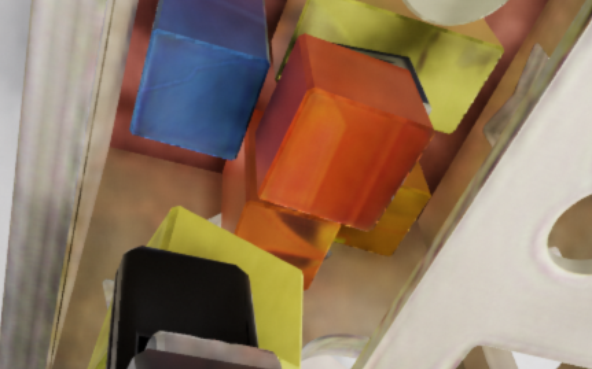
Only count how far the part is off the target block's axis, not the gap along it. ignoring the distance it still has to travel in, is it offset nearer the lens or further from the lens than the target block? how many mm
further from the lens, 16.0 mm

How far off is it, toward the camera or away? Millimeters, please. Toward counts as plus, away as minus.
-16.0 mm

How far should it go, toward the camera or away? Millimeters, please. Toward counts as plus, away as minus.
+16.0 mm

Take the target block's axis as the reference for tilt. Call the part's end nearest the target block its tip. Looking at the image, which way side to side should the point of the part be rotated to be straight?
Left

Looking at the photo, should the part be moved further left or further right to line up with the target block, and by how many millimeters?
Further left, 4.5 mm

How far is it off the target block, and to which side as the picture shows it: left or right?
4.5 mm to the right

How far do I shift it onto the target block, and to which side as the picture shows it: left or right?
4.5 mm to the left

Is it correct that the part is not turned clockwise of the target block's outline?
No

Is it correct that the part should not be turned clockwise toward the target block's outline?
Yes

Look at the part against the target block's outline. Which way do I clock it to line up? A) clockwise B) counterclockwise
B
